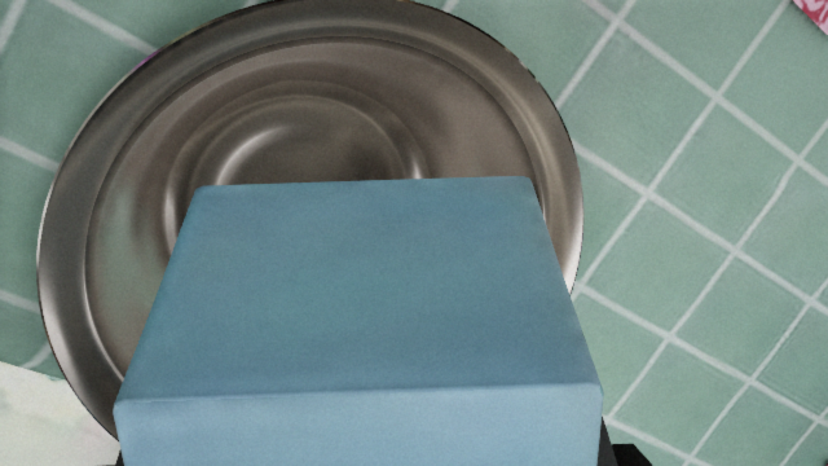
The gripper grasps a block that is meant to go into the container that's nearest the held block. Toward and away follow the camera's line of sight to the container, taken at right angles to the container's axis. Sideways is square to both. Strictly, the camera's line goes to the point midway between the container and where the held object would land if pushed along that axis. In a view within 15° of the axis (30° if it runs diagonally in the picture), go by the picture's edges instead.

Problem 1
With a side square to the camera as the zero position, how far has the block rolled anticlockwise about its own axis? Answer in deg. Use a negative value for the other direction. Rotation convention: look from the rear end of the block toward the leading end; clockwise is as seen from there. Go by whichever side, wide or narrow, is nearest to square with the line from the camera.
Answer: +3

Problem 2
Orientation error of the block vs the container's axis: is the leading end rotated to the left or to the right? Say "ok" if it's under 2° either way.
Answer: Right

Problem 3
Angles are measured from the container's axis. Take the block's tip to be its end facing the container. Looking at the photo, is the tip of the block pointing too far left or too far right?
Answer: It's pointing too far right.
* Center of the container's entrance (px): (334, 274)
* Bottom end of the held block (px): (369, 325)
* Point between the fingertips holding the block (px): (367, 457)
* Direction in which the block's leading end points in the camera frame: [-0.04, -0.47, 0.88]
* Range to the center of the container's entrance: 22.5 cm
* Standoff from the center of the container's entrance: 26 mm
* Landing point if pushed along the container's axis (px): (341, 270)
